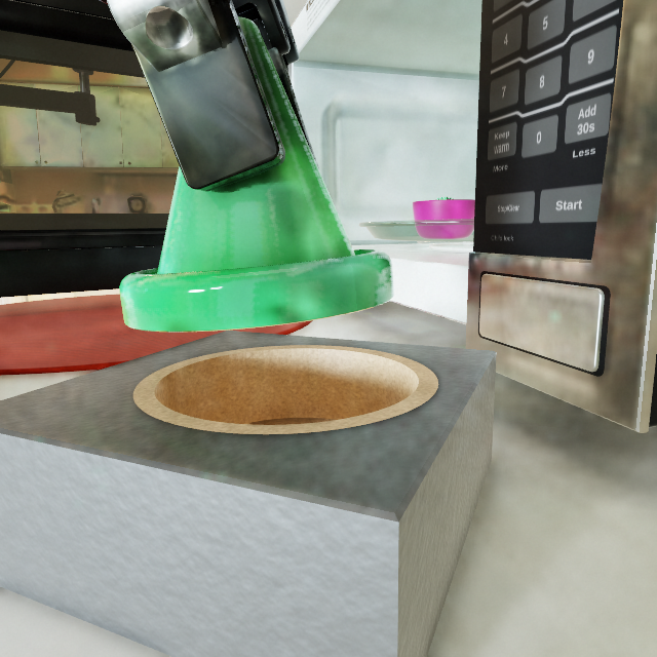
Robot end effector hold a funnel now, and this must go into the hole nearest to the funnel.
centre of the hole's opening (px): (288, 377)
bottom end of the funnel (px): (263, 305)
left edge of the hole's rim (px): (157, 383)
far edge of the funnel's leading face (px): (265, 292)
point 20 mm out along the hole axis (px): (286, 305)
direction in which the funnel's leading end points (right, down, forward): [0.09, 0.98, 0.18]

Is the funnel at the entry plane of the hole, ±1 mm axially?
no
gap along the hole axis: 20 mm
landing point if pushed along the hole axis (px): (266, 378)

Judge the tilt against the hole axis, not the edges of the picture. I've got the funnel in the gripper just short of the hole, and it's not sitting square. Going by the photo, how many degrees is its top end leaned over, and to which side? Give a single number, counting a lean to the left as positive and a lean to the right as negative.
4°

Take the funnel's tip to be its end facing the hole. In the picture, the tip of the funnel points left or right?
right

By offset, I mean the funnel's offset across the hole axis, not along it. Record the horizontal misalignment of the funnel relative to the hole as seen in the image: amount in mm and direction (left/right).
6 mm left

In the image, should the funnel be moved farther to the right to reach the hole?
Yes

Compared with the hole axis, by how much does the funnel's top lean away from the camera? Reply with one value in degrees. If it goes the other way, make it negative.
1

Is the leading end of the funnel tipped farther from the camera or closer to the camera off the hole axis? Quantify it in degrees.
closer, 1 degree
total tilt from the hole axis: 4 degrees
